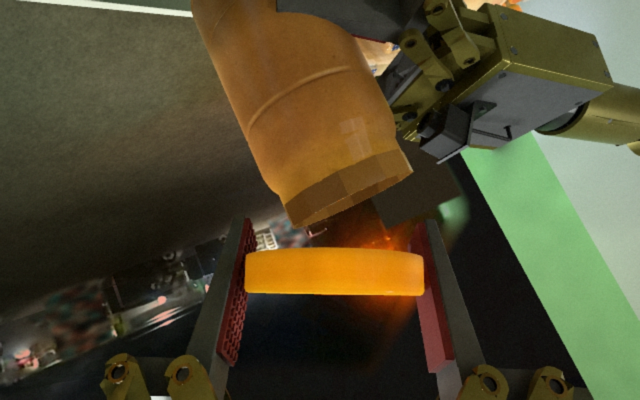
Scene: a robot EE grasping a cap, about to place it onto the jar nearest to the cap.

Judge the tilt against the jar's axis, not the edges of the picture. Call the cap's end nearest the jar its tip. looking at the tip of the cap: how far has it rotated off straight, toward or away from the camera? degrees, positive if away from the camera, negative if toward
+11°

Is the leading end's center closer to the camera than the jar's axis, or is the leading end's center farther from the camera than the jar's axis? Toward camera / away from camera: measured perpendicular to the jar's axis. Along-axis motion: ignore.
Closer

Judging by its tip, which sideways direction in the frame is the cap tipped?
Right

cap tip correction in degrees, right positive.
-24
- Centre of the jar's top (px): (352, 201)
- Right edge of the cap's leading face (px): (422, 259)
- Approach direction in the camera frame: [-0.41, -0.90, 0.14]
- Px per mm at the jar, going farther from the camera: 0.2
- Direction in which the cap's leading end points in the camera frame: [0.02, -0.96, 0.28]
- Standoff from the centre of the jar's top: 21 mm
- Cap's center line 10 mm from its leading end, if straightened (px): (343, 280)
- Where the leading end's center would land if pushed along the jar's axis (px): (313, 215)
